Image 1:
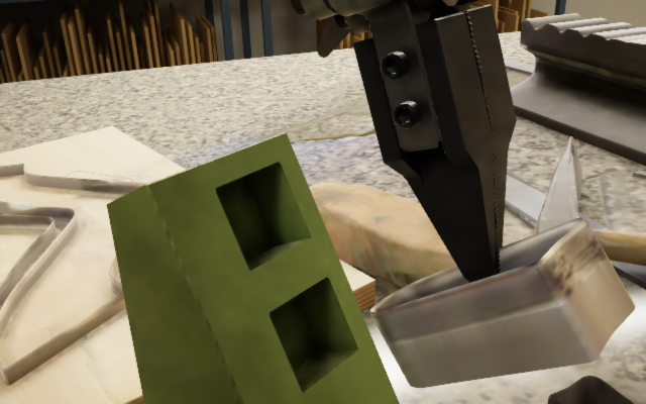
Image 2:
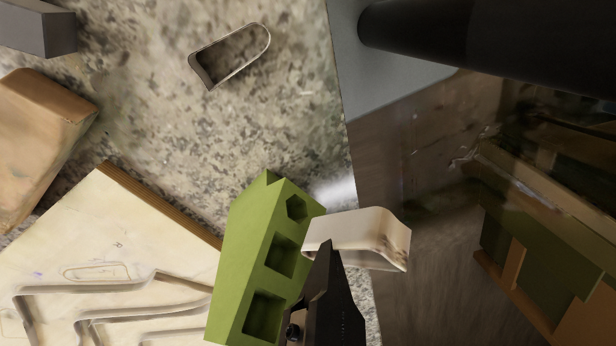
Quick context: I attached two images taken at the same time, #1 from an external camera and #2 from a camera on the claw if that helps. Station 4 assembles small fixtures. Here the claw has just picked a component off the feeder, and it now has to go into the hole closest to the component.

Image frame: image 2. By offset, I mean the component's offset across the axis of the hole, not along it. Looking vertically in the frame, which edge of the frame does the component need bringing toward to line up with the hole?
The bottom edge
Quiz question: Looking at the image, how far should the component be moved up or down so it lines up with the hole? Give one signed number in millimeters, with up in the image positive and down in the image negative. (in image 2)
-5.1 mm
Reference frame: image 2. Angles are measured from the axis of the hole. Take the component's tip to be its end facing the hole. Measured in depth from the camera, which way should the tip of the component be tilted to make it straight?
Toward the camera
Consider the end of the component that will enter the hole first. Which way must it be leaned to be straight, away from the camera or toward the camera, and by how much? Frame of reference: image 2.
Toward the camera, 6°
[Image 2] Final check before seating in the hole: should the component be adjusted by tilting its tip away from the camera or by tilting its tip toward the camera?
It should be adjusted by tilting its tip 6° toward the camera.
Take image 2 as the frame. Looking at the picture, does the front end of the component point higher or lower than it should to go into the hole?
higher
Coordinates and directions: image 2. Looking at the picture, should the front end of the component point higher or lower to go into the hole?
lower
